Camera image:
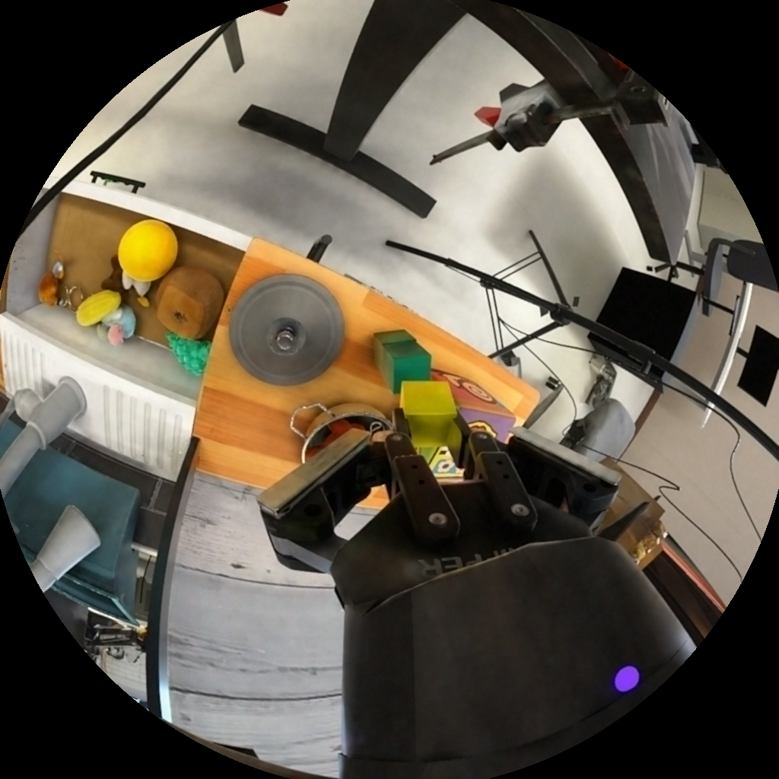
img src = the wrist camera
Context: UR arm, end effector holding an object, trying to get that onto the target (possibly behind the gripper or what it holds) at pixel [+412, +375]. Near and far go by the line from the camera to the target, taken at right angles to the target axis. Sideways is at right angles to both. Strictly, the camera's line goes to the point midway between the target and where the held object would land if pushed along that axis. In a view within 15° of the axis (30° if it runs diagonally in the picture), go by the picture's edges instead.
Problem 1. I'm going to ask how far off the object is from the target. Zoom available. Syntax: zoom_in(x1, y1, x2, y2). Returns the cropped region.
zoom_in(350, 340, 470, 460)
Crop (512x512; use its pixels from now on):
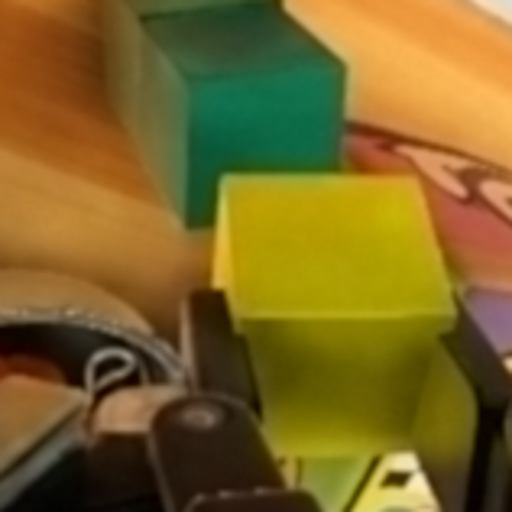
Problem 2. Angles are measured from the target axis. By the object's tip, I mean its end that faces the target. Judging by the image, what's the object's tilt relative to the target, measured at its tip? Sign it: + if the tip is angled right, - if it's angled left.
19°
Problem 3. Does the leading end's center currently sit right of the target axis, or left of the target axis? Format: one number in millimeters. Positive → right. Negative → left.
-5
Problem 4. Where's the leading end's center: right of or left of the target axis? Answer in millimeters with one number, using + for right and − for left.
-5
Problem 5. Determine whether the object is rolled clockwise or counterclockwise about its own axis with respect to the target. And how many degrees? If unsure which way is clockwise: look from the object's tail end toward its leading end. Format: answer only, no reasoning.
0°
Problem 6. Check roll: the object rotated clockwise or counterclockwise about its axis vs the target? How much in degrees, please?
0°
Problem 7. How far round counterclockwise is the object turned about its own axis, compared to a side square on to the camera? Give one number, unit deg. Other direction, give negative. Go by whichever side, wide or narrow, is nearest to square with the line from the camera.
-14
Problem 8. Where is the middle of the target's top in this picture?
[267, 149]
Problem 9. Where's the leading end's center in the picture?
[309, 250]
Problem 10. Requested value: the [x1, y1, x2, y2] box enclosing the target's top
[184, 62, 351, 234]
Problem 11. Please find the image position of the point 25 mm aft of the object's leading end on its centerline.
[330, 373]
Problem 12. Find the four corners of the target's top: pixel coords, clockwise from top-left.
[187, 80], [351, 62], [338, 210], [184, 234]
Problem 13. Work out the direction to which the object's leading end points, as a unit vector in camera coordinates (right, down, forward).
[-0.03, -0.66, 0.75]
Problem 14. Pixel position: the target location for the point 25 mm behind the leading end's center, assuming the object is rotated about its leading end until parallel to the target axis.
[380, 342]
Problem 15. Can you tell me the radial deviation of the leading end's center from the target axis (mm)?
5 mm
